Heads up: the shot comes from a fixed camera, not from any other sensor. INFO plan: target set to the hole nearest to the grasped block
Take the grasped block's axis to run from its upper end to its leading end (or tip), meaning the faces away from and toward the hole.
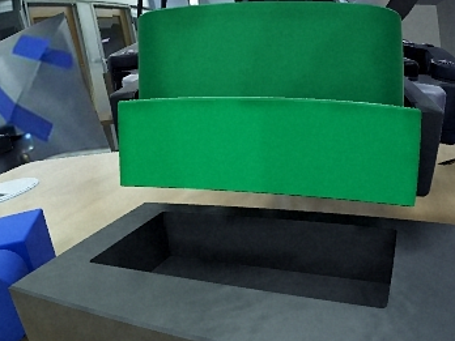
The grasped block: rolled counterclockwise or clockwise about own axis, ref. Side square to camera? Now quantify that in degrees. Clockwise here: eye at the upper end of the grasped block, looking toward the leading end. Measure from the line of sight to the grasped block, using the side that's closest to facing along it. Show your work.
Across its leading end, its midline runs from (145,177) to (399,195)
Square to the camera, that would run from (141,179) to (396,192)
So it's rolled about 6° clockwise
Final answer: clockwise, 6 deg
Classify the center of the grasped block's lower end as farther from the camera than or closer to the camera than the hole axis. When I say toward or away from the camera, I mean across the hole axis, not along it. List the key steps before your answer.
Leading end at (269,183), hole at (244,245)
Gap along the axis ≈ 9.9 mm
Pushed straight in, it lands at (272,222)
Its miss has a component of 21.2 px farther from the camera
Scale that way ≈ 1.73 px/mm
Offset = 21.2 / 1.73 = 12.3 mm
Final answer: farther
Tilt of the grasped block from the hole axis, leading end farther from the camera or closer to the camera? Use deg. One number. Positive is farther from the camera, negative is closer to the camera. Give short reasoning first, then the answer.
If it were straight, the grasped block would be seen about 73° from end-on
It's seen about 82° from end-on
Its upper end leans 82 - 73 = 9° farther from the camera, so its leading end points closer to the camera
Final answer: -9
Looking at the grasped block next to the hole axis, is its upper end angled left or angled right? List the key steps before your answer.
Leading end at (269,183)
30 mm back along its center line: (270,57)
If it were straight, that would be at (254,55)
The difference has a component of 16.4 px right
At about 4.38 px/mm, that's 16.4 / 4.38 = 3.7 mm
Its upper end leans asin(3.7 / 30) = 7° that way, so its leading end points left
Final answer: right
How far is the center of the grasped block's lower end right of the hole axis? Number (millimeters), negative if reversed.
6.8
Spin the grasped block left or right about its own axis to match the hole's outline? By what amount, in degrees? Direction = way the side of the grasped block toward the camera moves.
left, 13 deg
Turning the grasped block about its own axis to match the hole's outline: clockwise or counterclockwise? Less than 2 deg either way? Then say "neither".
clockwise
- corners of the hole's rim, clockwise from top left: (87,261), (162,211), (397,229), (386,309)
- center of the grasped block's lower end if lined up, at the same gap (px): (240,202)
